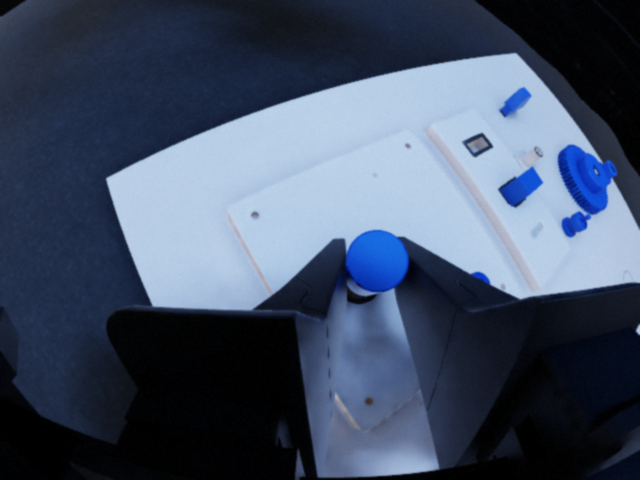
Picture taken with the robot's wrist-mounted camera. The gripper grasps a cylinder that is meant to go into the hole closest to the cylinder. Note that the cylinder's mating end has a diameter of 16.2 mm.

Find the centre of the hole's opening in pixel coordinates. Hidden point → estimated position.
[357, 278]
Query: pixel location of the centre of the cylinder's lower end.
[365, 276]
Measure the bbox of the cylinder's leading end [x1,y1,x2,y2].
[345, 256, 384, 295]
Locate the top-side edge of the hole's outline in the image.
[356, 258]
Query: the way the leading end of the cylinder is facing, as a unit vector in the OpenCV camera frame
[0.08, 0.19, 0.98]
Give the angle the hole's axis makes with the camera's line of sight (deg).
21.8°
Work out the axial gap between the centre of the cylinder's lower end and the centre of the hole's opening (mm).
4.7 mm
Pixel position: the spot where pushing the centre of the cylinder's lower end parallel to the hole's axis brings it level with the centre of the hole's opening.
[361, 278]
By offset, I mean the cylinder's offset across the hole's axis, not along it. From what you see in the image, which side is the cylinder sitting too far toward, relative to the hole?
The right
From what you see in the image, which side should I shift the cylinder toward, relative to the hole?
The left
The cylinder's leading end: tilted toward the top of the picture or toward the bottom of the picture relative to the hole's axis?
Up
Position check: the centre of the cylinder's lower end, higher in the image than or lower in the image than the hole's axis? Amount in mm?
Lower, 0.1 mm
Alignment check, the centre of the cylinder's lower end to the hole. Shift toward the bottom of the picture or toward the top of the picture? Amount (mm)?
Up, 0.1 mm
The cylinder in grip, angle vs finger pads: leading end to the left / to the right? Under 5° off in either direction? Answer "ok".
ok
